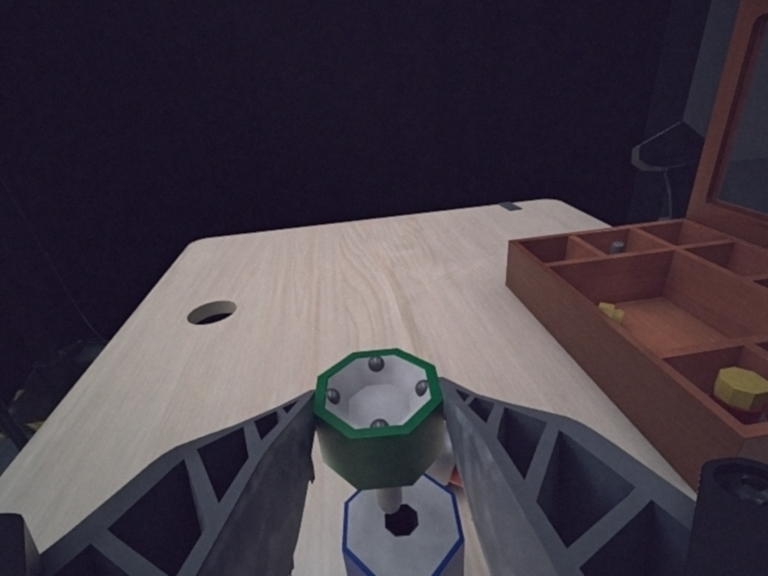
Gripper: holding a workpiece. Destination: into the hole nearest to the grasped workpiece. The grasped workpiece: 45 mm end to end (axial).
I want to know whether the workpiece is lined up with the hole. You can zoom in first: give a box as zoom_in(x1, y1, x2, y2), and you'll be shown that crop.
zoom_in(300, 426, 450, 576)
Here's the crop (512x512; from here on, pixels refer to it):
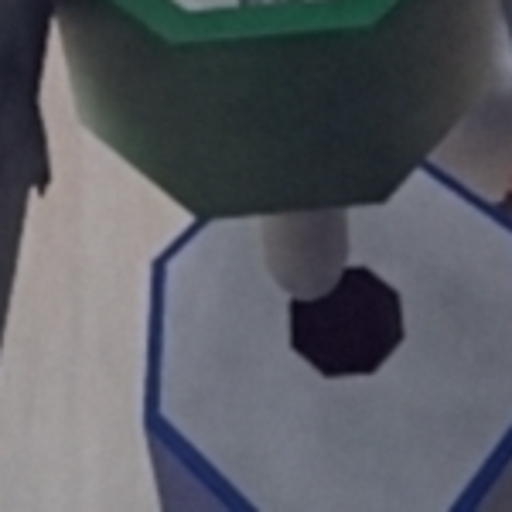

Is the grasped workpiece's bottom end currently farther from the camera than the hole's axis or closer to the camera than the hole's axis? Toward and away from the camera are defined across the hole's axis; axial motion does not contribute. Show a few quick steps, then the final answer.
Lower end at [308, 270], hole at [346, 319]
Gap along the axis ≈ 10.3 mm
Pushed straight in, it lands at [316, 344]
Its miss has a component of 21.3 px closer to the camera
Scale that way ≈ 10.86 px/mm
Offset = 21.3 / 10.86 = 2.0 mm
Answer: closer

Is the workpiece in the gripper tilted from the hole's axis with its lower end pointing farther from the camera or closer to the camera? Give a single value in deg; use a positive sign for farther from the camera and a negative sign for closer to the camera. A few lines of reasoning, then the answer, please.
If it were straight, the workpiece would be seen about 35° from end-on
It's seen about 34° from end-on
Its upper end leans 35 - 34 = 1° closer to the camera, so its lower end points farther from the camera
Answer: 1

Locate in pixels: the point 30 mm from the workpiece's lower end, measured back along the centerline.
[280, 18]

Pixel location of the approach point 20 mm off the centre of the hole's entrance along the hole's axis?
[333, 169]

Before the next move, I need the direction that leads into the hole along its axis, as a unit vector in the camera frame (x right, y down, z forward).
[0.08, 0.89, 0.46]

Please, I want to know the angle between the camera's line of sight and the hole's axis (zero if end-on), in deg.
33 degrees

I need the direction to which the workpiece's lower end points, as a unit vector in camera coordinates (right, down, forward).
[0.08, 0.88, 0.47]

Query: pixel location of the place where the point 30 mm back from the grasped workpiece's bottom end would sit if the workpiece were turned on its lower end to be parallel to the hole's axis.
[281, 15]

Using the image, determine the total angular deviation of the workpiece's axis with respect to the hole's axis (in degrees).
1 degree
